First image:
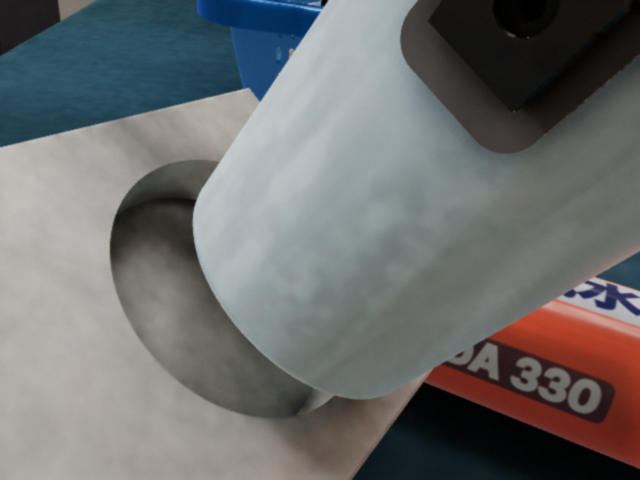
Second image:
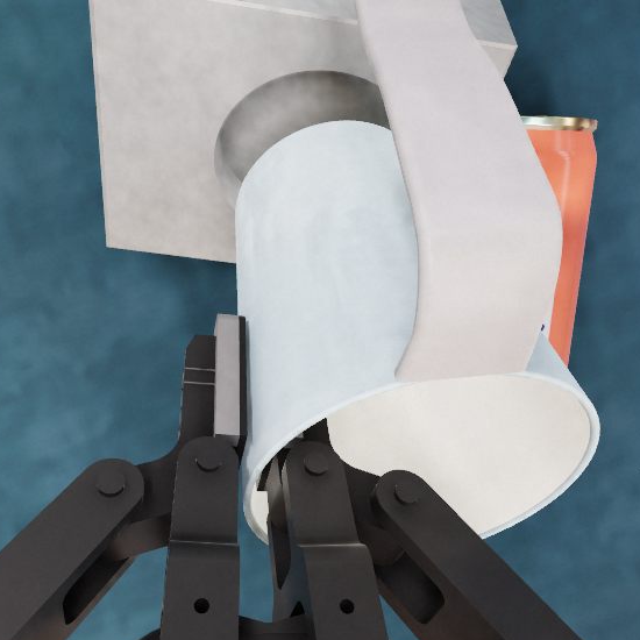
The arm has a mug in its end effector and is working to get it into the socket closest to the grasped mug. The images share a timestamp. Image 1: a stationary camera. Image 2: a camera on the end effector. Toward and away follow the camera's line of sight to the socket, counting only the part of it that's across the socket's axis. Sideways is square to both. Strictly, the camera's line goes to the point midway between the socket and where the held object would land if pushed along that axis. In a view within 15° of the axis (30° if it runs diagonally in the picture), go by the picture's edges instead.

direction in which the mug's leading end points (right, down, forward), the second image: [-0.15, -0.73, 0.67]
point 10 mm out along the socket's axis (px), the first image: [274, 255]
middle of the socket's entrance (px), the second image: [316, 167]
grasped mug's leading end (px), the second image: [331, 205]
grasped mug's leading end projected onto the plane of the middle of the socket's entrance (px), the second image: [330, 190]
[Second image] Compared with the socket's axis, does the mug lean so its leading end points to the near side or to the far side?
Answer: far side
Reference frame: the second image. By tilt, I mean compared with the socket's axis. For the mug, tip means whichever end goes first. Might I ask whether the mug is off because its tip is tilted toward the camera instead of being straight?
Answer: No
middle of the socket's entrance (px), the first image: [250, 276]
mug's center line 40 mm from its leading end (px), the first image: [430, 164]
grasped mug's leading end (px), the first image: [306, 279]
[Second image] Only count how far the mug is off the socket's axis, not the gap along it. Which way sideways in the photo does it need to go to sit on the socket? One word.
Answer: left
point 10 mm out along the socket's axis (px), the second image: [317, 186]
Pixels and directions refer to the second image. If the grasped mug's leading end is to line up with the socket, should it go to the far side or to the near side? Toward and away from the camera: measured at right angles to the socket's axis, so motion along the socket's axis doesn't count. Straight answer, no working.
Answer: near side
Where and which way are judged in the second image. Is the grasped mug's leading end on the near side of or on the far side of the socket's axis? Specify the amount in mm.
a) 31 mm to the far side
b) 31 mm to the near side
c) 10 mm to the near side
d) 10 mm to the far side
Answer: d
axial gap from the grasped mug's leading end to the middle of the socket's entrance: 8 mm
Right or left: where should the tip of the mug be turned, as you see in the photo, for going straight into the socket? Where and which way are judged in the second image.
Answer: right
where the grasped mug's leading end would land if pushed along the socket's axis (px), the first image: [287, 294]
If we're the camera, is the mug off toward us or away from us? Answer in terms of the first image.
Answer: away from us
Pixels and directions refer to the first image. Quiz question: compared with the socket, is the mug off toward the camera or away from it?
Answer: Away from it
